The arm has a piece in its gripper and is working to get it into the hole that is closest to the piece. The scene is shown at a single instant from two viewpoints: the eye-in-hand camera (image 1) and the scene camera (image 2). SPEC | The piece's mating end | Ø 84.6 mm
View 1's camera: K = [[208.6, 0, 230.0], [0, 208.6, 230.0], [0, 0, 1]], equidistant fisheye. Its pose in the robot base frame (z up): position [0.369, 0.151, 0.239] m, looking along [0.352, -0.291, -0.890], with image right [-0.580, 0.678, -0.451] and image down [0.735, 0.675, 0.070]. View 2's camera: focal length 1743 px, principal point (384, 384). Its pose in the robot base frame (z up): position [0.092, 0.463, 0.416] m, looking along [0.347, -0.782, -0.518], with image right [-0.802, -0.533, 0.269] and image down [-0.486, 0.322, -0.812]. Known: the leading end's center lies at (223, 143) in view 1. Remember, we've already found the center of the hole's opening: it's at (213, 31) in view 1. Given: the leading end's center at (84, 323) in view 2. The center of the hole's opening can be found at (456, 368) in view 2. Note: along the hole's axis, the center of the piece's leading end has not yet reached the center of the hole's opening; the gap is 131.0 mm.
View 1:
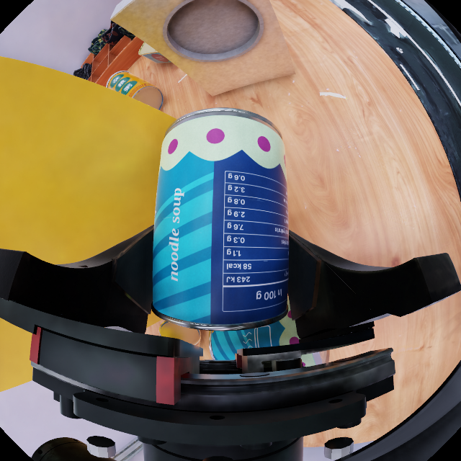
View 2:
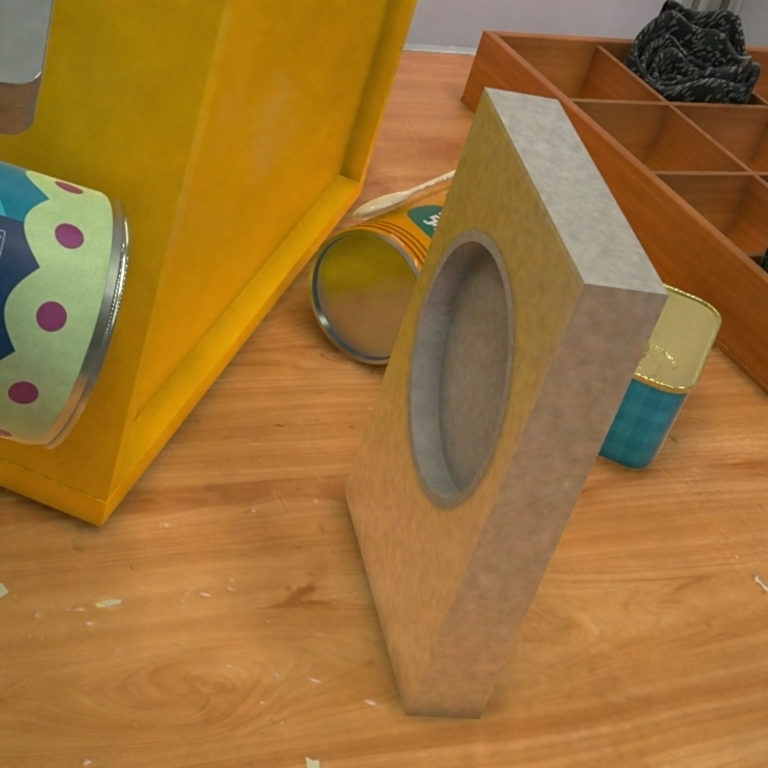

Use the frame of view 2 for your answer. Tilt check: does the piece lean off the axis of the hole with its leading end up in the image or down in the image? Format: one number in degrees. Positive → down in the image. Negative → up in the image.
+9
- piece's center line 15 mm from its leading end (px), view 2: (39, 311)

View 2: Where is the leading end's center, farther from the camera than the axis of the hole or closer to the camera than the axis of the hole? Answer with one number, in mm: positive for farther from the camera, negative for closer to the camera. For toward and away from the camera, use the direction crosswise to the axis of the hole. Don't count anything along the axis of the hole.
-0.6
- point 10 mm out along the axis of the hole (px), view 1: (214, 37)
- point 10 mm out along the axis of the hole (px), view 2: (430, 365)

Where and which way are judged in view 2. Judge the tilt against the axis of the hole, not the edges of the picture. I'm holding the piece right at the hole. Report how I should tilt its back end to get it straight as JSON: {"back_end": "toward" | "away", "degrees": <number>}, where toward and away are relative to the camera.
{"back_end": "away", "degrees": 4}
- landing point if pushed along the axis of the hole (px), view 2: (457, 367)
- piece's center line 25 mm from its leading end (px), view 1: (222, 175)
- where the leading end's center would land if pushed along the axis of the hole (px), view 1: (213, 31)
